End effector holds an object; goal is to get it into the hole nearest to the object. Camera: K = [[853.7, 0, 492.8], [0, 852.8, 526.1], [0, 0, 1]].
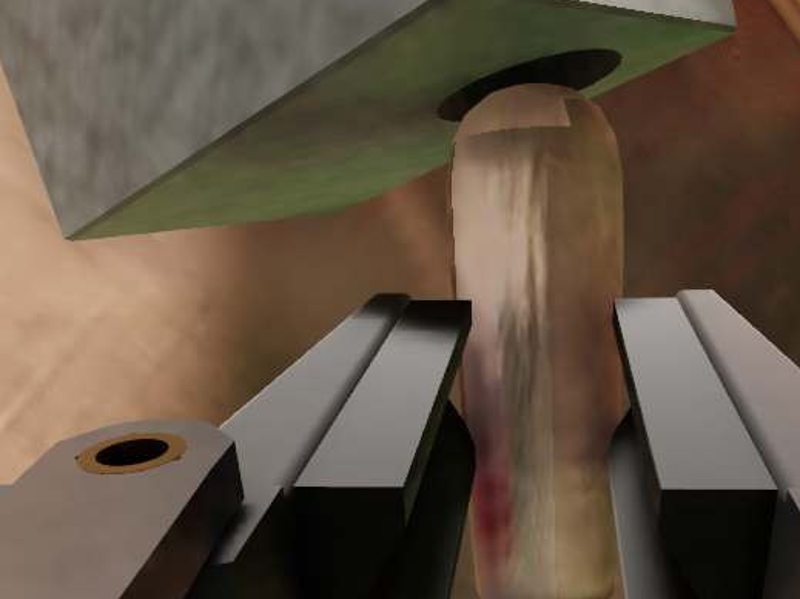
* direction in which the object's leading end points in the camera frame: [-0.04, -0.97, -0.25]
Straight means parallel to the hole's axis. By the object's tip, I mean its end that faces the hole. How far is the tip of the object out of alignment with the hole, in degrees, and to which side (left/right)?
12 degrees, right
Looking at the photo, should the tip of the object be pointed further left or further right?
It should be pointed further left.
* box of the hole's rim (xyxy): [436, 48, 621, 121]
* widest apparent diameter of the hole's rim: 194 px
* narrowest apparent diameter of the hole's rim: 46 px
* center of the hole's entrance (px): (528, 88)
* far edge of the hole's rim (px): (532, 108)
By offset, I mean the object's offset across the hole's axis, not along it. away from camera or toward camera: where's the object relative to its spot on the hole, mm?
toward camera, 3.2 mm
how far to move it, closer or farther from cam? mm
farther, 3.2 mm
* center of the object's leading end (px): (531, 89)
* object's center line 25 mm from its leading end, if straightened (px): (577, 292)
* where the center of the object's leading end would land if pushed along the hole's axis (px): (529, 81)
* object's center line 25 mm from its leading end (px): (537, 298)
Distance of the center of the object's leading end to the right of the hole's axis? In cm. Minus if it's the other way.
0.03
